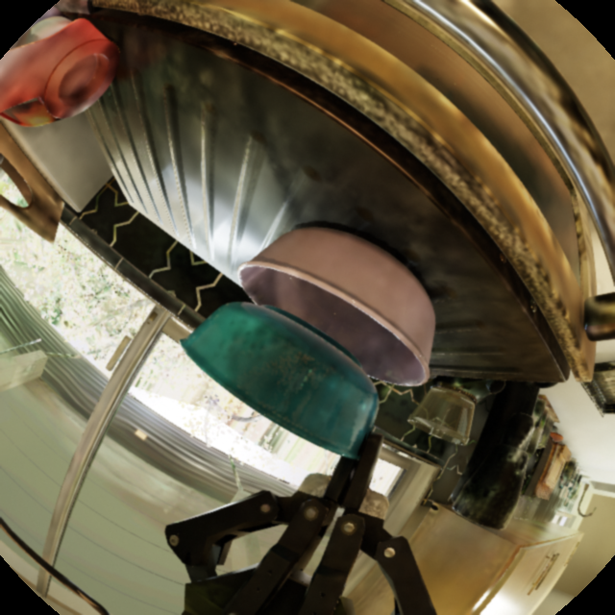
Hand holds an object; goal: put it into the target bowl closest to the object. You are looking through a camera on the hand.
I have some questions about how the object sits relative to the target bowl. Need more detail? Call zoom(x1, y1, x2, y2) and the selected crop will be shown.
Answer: zoom(150, 140, 470, 460)
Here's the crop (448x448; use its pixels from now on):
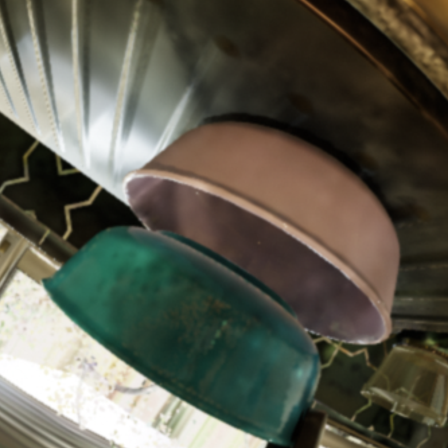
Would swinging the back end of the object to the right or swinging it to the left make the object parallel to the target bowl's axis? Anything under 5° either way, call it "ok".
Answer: ok
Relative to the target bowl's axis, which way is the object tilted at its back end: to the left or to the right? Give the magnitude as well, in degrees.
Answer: Left, 1°
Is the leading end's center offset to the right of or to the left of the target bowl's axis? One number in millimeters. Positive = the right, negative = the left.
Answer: -6
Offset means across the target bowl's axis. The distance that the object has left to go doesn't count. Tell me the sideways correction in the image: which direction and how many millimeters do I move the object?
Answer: Right, 6 mm
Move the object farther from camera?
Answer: No
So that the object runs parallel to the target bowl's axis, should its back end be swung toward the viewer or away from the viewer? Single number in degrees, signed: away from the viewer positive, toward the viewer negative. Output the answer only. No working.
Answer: -1
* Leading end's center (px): (225, 278)
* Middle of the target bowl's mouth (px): (247, 271)
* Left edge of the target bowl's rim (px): (127, 199)
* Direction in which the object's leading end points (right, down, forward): [0.53, -0.81, 0.27]
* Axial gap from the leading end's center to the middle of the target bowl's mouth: 6 mm
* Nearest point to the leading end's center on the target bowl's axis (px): (240, 283)
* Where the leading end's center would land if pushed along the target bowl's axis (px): (231, 267)
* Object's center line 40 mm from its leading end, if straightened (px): (172, 364)
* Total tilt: 2°
